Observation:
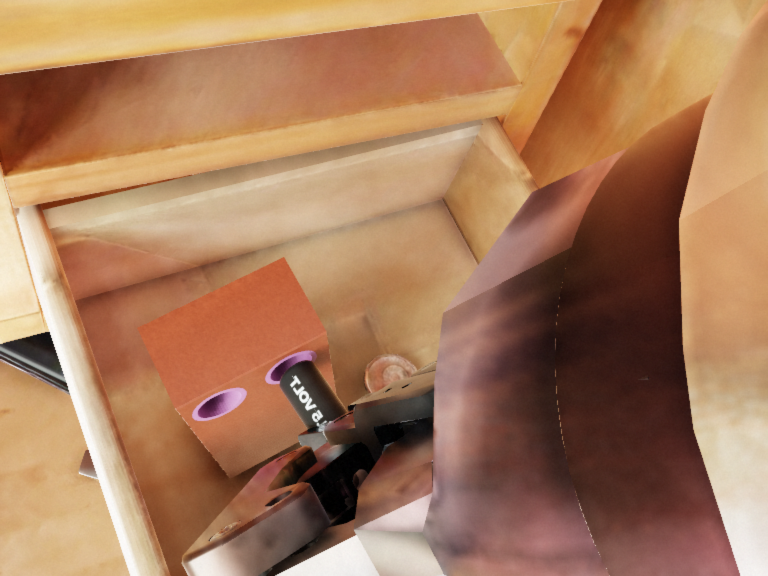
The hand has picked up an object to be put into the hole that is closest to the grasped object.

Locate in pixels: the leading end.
(295,372)
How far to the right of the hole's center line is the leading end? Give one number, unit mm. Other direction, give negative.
0.3
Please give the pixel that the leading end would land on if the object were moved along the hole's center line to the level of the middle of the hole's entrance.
(292,367)
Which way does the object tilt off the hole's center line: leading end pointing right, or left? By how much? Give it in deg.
6.5 deg left
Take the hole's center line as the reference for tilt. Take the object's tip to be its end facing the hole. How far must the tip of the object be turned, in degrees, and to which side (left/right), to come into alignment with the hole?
6.5 degrees, right
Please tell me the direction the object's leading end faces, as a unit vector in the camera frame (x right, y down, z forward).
[-0.58, -0.72, 0.37]
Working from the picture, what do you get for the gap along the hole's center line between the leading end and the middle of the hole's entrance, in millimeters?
1.8
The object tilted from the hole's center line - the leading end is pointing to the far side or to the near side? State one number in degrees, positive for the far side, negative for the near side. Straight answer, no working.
1.7
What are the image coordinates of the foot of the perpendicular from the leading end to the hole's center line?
(294,372)
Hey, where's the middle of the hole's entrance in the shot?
(291,367)
